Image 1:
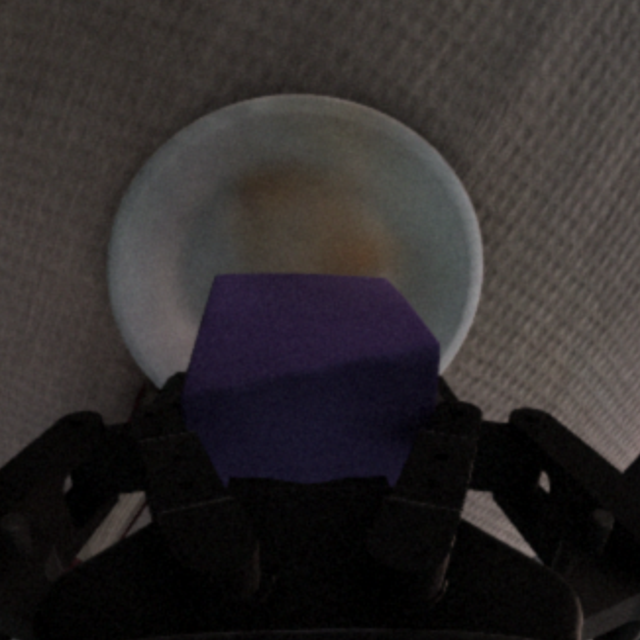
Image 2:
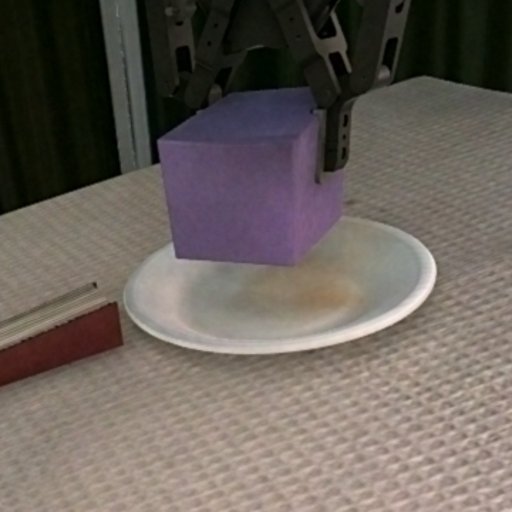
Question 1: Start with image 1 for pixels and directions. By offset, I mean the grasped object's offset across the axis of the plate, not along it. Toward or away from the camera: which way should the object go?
Toward the camera
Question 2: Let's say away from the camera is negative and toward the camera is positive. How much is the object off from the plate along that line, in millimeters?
-10.1 mm
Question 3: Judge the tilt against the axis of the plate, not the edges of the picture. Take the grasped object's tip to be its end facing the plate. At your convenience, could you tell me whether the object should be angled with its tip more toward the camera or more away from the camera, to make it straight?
Away
